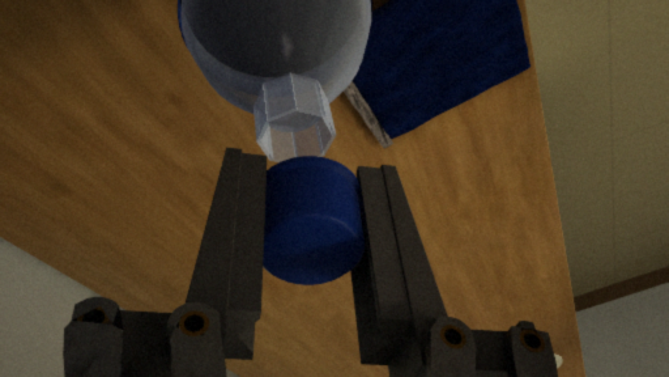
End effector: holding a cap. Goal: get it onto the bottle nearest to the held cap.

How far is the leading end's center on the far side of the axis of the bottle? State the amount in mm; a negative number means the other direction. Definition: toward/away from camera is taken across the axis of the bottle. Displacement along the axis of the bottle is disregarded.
-2

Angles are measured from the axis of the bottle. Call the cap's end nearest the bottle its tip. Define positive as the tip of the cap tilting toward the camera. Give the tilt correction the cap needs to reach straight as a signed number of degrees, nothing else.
7

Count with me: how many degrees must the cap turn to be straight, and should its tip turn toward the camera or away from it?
7 degrees, toward the camera.

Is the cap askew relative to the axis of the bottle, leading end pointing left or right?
right

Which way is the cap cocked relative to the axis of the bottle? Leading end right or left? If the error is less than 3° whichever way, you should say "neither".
right

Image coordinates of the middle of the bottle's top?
[296, 138]

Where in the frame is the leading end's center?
[307, 198]

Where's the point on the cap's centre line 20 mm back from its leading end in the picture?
[310, 246]

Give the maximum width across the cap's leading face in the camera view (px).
109 px

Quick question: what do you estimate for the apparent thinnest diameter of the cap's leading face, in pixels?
80 px

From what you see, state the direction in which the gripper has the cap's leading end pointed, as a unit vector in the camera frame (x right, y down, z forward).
[-0.07, -0.67, 0.74]

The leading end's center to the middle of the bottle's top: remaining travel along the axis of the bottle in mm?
30 mm

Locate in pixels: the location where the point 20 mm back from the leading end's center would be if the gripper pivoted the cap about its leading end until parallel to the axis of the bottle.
[316, 251]

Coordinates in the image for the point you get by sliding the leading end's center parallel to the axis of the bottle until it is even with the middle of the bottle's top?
[297, 133]
